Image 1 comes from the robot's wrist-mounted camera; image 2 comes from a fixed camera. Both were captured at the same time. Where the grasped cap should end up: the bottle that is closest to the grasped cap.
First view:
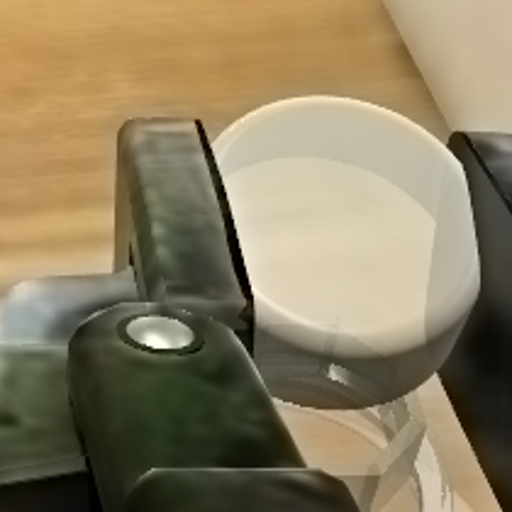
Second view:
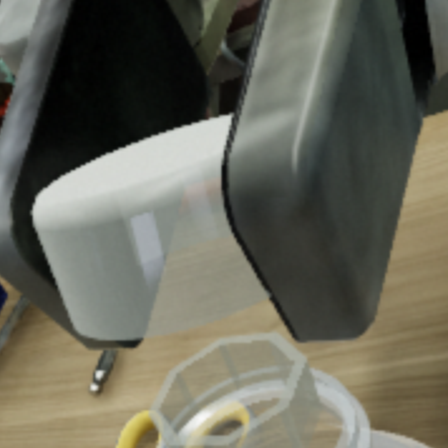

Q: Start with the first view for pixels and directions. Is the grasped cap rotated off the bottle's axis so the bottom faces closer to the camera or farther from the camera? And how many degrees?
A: Farther, 13°
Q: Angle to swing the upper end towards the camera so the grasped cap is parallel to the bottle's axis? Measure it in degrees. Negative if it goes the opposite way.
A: -13
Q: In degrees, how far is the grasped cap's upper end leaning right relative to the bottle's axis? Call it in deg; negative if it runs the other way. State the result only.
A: 3
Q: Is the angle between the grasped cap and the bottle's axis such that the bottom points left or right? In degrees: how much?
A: Left, 3°
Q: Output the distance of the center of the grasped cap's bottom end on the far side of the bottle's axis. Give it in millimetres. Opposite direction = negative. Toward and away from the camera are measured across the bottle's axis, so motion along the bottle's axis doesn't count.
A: 0
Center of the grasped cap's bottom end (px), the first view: (318, 277)
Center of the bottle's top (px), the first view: (317, 391)
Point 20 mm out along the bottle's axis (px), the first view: (354, 243)
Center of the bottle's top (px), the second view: (224, 386)
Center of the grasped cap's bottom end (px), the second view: (190, 281)
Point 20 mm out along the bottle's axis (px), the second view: (153, 230)
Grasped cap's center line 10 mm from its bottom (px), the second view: (160, 170)
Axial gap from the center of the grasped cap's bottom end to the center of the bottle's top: 15 mm
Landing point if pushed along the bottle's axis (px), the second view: (237, 390)
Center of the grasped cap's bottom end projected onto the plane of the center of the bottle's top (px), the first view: (293, 384)
